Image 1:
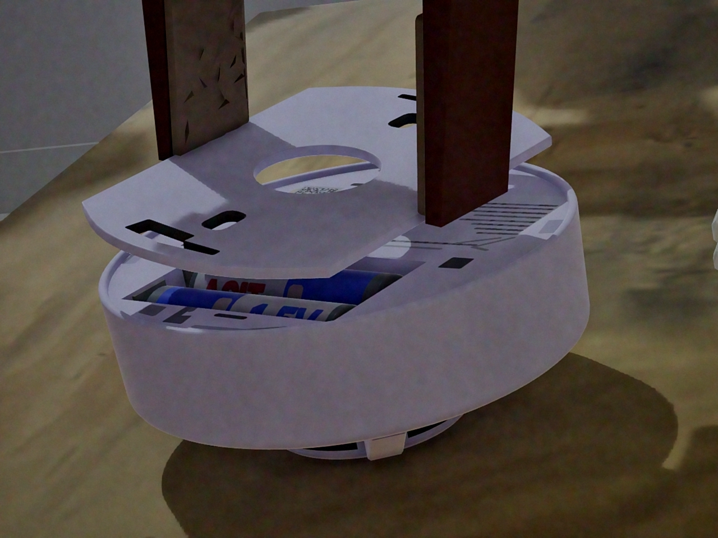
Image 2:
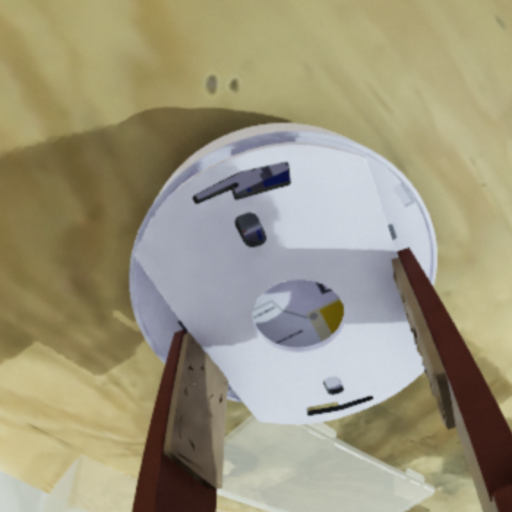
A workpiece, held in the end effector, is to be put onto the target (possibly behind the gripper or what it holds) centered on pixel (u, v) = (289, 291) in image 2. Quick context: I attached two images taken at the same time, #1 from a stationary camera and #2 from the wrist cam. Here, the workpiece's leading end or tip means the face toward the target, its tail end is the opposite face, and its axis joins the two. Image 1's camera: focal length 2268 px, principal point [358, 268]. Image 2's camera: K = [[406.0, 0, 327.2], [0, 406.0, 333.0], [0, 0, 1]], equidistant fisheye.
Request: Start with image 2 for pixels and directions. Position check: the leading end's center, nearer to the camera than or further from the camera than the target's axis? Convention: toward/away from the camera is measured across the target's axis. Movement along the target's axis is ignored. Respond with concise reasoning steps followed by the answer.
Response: Image 2: leading end at [297, 314], target at [289, 291]
Image 1: leading end at [321, 179], target at [337, 243]
Let g be the gap along the axis, d the offset away from image 2's camera, and s the offset to the right in image 2
s ≈ 0.3 mm
In image 2 it looks 6.8 mm out along the axis: 0.54 g + 0.84 d = 6.8
In image 1 it looks 13.1 mm out along the axis: 0.95 g + 0.2 d + 0.24 s = 13.1
Solving: g = 13.9 mm, d = -0.8 mm
Answer: Nearer

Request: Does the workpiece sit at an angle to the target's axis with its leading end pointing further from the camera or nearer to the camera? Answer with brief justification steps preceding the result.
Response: Leading end at [297, 314]
10 mm back along its center line: [298, 338]
If it were straight, that would be at [304, 336]
The difference has a component of 1.0 px further from the camera
At about 3.01 px/mm, that's 1.0 / 3.01 = 0.3 mm
Its tail end leans asin(0.3 / 10) = 2° that way, so its leading end points nearer to the camera
Answer: Nearer

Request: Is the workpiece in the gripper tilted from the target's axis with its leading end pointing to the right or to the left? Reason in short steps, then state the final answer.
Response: Leading end at [297, 314]
10 mm back along its center line: [298, 338]
If it were straight, that would be at [304, 336]
The difference has a component of 6.0 px to the left
At about 3.88 px/mm, that's 6.0 / 3.88 = 1.5 mm
Its tail end leans asin(1.5 / 10) = 9° that way, so its leading end points to the right
Answer: Right

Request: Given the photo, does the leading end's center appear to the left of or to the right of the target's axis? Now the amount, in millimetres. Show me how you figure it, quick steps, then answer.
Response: Leading end at [297, 314], target at [289, 291]
Gap along the axis ≈ 13.9 mm
Pushed straight on, it lands at [289, 289]
Its miss has a component of 0.8 px to the right
Scale that way ≈ 3.28 px/mm
Offset = 0.8 / 3.28 = 0.2 mm
Answer: Right, 0.2 mm

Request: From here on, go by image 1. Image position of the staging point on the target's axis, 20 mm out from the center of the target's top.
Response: [318, 149]

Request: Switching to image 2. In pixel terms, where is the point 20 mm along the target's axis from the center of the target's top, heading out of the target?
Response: [301, 330]

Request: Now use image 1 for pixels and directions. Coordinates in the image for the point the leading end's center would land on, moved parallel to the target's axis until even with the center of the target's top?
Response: [334, 244]

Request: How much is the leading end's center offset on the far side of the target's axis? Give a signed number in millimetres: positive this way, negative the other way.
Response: -0.3

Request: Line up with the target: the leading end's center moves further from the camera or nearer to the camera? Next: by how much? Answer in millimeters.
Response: Further, 0.3 mm

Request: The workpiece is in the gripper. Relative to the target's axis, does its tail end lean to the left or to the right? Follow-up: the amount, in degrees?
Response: Right, 7°

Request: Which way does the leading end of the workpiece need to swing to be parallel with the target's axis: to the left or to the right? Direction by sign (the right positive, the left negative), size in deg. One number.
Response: 7
